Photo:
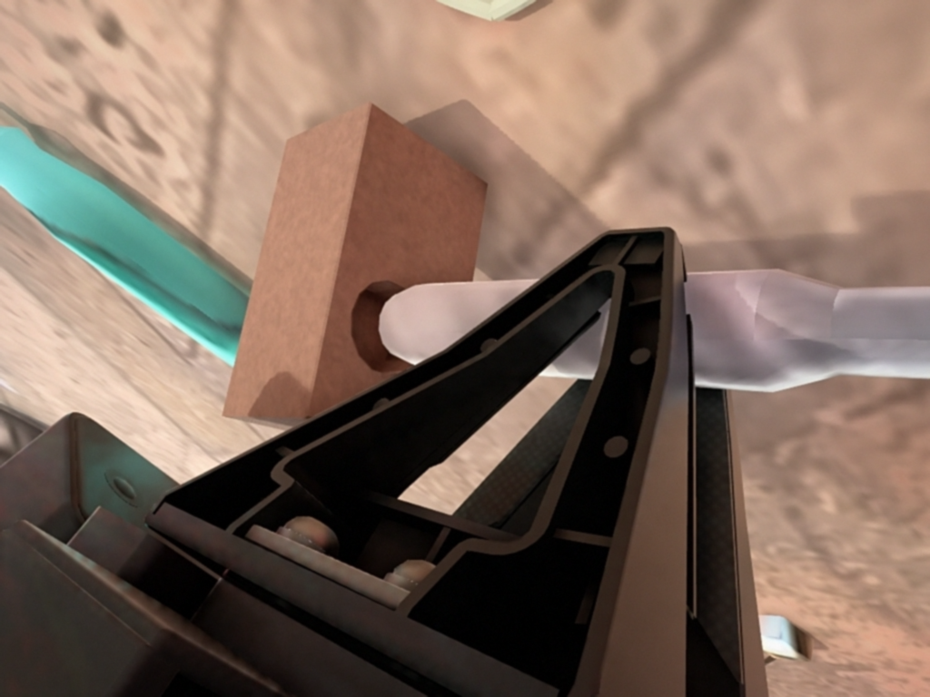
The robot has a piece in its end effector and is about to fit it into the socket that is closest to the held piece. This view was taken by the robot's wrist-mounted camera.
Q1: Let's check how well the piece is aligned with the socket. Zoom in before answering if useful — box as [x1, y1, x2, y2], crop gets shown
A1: [280, 230, 470, 420]
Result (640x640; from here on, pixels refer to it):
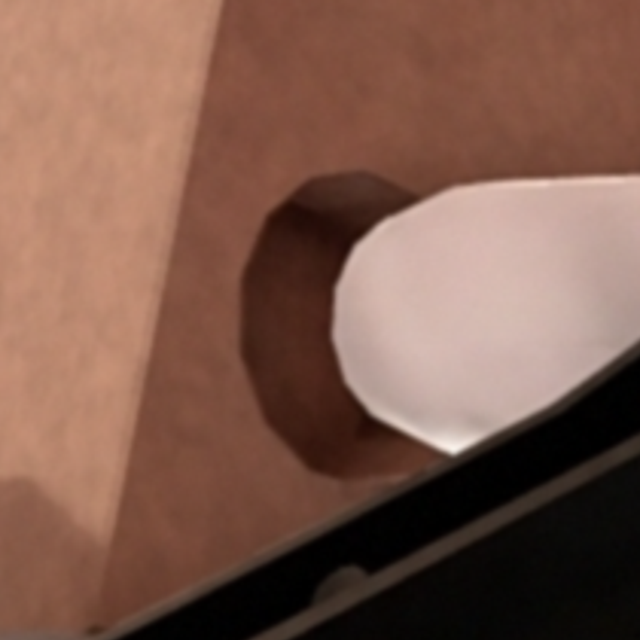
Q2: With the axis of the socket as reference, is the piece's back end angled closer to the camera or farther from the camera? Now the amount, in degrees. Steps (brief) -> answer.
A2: Leading end at (412, 321)
10 mm back along its center line: (521, 322)
If it were straight, that would be at (520, 308)
The difference has a component of 0.7 px farther from the camera
At about 11.16 px/mm, that's 0.7 / 11.16 = 0.1 mm
Its back end leans asin(0.1 / 10) = 1° that way, so its leading end points closer to the camera
Final answer: 1 deg farther
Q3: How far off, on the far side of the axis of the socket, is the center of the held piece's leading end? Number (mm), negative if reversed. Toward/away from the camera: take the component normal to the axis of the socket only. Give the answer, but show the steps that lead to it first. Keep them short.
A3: Leading end at (412, 321), socket at (363, 328)
Gap along the axis ≈ 5.4 mm
Pushed straight in, it lands at (358, 327)
Its miss has a component of 5.6 px closer to the camera
Scale that way ≈ 11.17 px/mm
Offset = 5.6 / 11.17 = 0.5 mm
Final answer: -0.5
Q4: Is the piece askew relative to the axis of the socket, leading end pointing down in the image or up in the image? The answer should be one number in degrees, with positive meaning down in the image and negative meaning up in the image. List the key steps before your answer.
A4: Leading end at (412, 321)
10 mm back along its center line: (521, 322)
If it were straight, that would be at (520, 308)
The difference has a component of 14.1 px down in the image
At about 15.9 px/mm, that's 14.1 / 15.9 = 0.9 mm
Its back end leans asin(0.9 / 10) = 5° that way, so its leading end points up in the image
Final answer: -5
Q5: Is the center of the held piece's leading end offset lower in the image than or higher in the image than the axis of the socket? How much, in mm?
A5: 0.1 mm higher
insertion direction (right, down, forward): [-0.74, 0.06, 0.67]
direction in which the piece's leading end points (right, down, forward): [-0.75, -0.03, 0.66]
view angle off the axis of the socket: 42 deg
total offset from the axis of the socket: 0.5 mm
